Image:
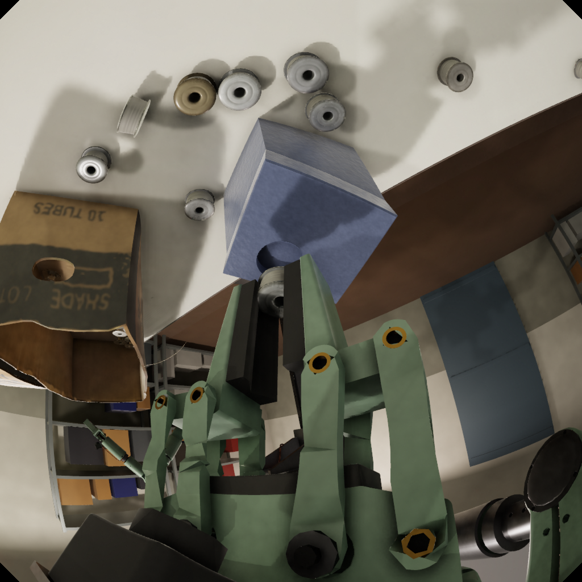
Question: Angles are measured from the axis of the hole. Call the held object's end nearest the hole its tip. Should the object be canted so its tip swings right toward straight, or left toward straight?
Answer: Left
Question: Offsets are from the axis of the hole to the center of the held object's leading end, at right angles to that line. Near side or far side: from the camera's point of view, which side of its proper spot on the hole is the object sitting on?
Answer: Near side
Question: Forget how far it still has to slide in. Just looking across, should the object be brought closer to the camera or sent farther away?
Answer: farther away
